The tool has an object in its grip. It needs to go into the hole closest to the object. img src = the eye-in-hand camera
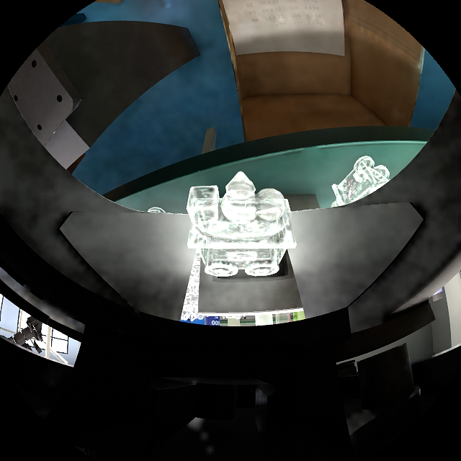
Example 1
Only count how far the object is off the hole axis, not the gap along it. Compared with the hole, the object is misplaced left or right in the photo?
Left
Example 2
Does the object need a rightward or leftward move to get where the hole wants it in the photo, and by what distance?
Rightward, 7.8 mm
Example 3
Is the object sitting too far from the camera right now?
No
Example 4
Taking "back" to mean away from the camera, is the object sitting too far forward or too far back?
too far forward
